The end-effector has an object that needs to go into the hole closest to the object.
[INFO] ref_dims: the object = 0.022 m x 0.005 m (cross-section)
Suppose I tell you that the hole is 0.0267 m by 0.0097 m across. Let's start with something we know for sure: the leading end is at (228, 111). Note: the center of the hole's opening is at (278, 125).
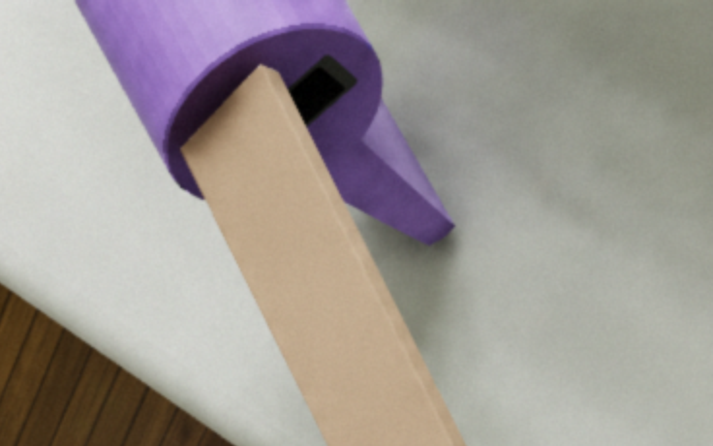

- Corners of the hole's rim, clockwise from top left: (211, 161), (319, 65), (346, 88), (242, 179)
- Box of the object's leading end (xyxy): [178, 63, 280, 155]
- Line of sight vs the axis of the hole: 56°
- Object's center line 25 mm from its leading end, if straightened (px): (297, 233)
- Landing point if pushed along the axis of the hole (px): (223, 102)
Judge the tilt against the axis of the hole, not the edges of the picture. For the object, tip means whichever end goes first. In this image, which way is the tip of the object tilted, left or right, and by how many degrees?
Right, 3 degrees
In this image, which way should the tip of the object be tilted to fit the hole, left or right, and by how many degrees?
Left, 3 degrees
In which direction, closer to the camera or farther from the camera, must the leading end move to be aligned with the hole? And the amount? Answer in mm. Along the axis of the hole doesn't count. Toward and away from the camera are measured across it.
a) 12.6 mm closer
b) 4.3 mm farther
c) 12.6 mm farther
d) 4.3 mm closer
c
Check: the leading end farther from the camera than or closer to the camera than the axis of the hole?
Closer
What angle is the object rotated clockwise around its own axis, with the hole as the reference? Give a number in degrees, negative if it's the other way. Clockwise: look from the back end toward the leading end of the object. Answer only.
-9
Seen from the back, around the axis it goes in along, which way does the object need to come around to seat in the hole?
Clockwise
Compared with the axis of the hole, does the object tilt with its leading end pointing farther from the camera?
No
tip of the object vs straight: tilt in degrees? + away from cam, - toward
-2°
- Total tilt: 3°
